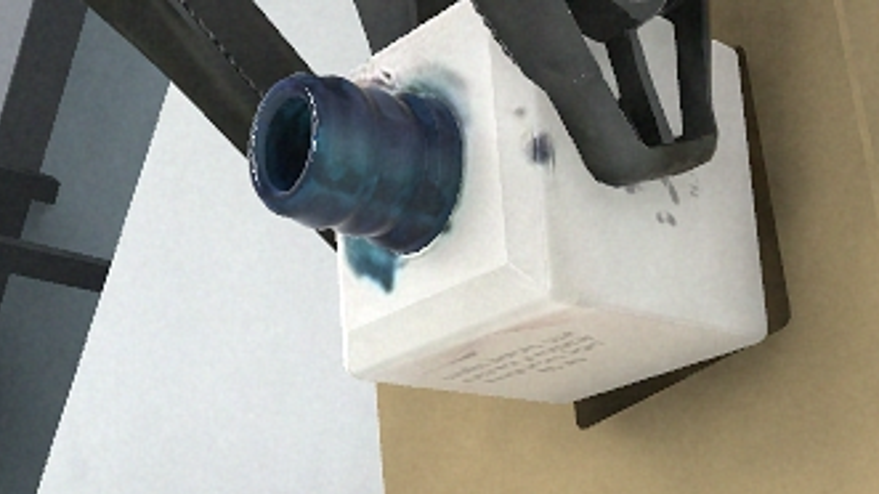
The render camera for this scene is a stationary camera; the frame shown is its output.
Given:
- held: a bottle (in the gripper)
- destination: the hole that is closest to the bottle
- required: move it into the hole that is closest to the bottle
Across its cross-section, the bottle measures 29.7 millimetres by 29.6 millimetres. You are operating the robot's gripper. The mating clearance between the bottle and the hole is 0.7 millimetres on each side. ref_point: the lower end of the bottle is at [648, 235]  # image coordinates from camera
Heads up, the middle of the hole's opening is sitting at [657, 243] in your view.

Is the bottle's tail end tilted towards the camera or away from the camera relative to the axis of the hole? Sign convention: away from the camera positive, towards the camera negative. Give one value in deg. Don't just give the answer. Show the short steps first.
Leading end at [648, 235]
30 mm back along its center line: [401, 172]
If it were straight, that would be at [394, 149]
The difference has a component of 11.2 px towards the camera
At about 6.1 px/mm, that's 11.2 / 6.1 = 1.8 mm
Its tail end leans asin(1.8 / 30) = 3° that way, so its leading end points away from the camera
So: -3
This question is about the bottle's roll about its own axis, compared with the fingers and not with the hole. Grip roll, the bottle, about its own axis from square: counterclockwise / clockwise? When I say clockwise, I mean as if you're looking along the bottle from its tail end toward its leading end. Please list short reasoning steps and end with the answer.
Across its leading end, its midline runs from [635, 99] to [662, 376]
Square in the fingers, that would run from [625, 105] to [673, 372]
So it's rolled about 6° clockwise
So: clockwise
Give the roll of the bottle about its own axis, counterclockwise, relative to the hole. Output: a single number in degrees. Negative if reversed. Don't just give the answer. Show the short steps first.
Across its leading end, its midline runs from [635, 99] to [662, 376]
Matched to the hole, that would run from [622, 107] to [676, 370]
So it's rolled about 8° clockwise
So: -8
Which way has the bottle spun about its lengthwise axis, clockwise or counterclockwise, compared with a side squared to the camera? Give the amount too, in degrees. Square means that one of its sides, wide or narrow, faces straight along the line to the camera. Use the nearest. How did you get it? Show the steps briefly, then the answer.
Across its leading end, its midline runs from [635, 99] to [662, 376]
Square to the camera, that would run from [682, 91] to [615, 376]
So it's rolled about 27° counterclockwise
So: 27° counterclockwise
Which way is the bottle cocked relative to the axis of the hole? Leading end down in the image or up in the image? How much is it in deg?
3° up
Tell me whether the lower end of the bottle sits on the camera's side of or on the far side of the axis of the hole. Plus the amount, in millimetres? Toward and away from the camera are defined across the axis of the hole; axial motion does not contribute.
0.2 mm to the camera's side
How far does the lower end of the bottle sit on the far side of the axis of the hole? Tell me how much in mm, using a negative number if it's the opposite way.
-0.2
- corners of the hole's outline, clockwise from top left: [546, 178], [743, 40], [793, 323], [577, 433]
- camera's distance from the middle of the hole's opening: 14.6 cm
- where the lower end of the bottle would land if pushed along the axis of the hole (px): [660, 239]
